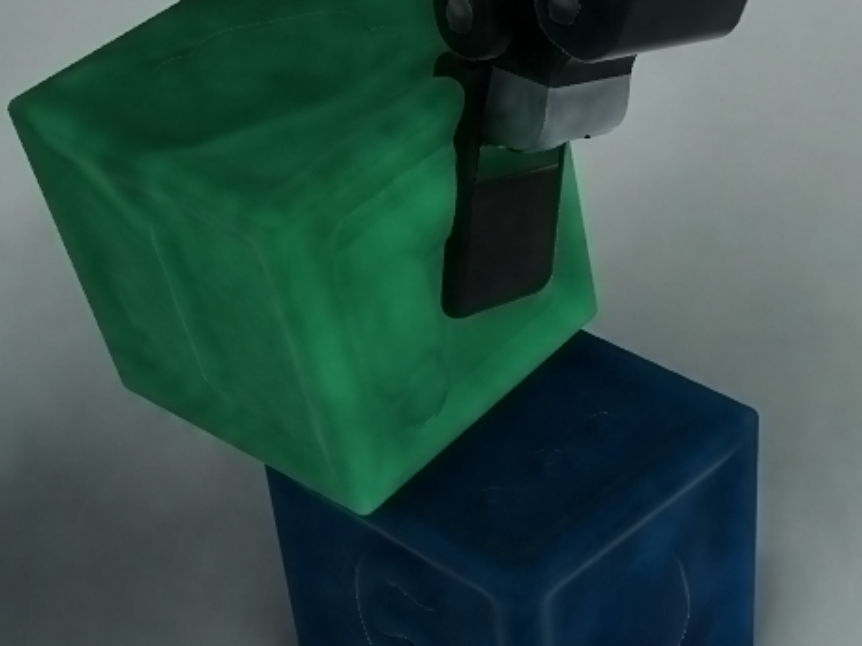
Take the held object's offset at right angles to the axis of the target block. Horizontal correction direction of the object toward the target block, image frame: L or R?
R

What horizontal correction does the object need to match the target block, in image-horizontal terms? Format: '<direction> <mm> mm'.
right 21.7 mm

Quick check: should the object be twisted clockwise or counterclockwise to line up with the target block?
clockwise

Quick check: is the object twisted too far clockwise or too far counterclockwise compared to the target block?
counterclockwise

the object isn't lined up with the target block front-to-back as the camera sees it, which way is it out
back, away from the camera

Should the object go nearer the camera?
Yes

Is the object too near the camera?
No

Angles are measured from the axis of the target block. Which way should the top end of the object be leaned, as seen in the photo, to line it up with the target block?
Right

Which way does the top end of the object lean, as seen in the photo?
Left

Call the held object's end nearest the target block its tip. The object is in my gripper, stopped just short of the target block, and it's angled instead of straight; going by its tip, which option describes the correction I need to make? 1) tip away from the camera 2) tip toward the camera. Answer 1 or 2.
2

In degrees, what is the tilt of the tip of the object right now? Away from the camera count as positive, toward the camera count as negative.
+6°

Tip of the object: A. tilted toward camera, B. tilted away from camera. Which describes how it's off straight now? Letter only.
B
